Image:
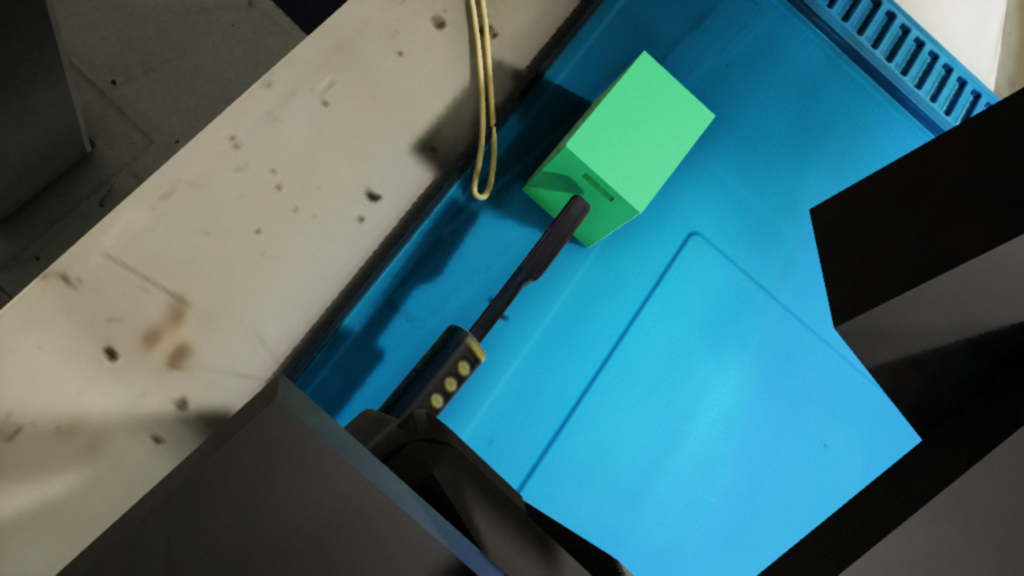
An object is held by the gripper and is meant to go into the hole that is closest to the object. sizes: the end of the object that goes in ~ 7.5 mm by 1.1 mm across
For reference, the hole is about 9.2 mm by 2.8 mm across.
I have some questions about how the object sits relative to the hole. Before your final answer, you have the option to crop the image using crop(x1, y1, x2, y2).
crop(500, 180, 640, 320)
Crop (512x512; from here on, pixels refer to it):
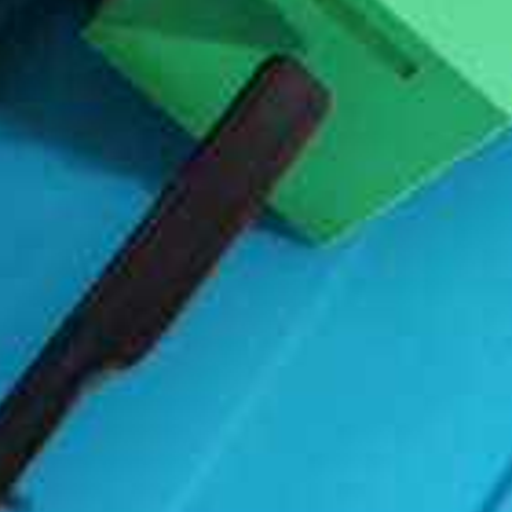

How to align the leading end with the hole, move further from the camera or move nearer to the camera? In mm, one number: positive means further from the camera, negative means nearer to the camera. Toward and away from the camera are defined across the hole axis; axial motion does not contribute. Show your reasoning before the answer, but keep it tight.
Leading end at (311,71), hole at (359,27)
Gap along the axis ≈ 3.5 mm
Pushed straight in, it lands at (341,33)
Its miss has a component of 16.3 px further from the camera
Scale that way ≈ 7.76 px/mm
Offset = 16.3 / 7.76 = 2.1 mm
So: -2.1

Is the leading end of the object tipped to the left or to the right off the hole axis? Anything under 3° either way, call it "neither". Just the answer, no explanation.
neither

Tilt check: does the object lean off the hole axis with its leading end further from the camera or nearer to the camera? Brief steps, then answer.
If it were straight, the object would be seen about 61° from end-on
It's seen about 64° from end-on
Its tail end leans 64 - 61 = 3° further from the camera, so its leading end points nearer to the camera
So: nearer

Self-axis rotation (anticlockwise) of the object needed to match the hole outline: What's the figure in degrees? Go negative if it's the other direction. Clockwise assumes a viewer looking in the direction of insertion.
31

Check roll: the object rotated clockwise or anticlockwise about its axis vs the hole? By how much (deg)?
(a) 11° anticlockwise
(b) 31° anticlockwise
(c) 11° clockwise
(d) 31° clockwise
d

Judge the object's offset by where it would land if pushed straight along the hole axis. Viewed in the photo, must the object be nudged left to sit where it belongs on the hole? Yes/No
No

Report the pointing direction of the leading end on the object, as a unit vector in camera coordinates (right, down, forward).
[0.60, -0.73, 0.33]
